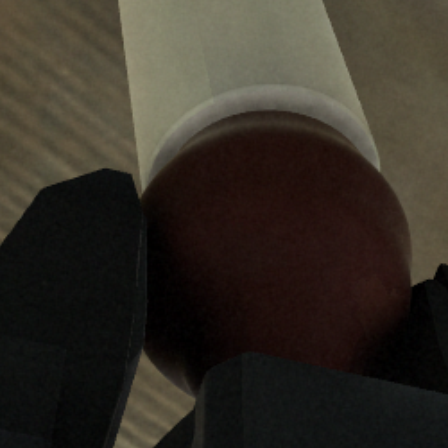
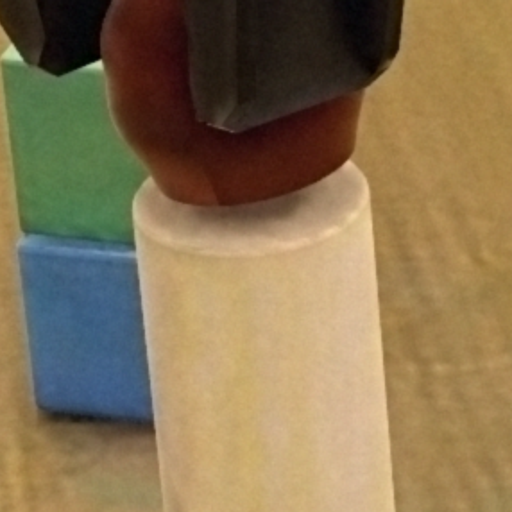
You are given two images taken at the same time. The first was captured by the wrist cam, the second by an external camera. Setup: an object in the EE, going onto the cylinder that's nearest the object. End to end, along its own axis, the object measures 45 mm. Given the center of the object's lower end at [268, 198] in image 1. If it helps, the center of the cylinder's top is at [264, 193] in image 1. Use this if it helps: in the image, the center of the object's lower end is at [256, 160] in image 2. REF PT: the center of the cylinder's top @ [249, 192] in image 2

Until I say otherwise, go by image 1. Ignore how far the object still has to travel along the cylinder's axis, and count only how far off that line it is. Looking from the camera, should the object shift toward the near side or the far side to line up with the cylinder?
Far side
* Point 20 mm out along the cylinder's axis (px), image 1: [289, 296]
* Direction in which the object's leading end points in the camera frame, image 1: [0.01, -0.63, 0.78]
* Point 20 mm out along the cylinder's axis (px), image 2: [236, 46]
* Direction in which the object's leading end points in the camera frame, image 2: [0.21, 0.88, 0.43]
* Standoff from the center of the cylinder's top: 0.0035 m
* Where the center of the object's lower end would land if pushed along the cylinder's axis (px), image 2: [258, 186]
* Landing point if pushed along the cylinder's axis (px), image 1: [264, 181]
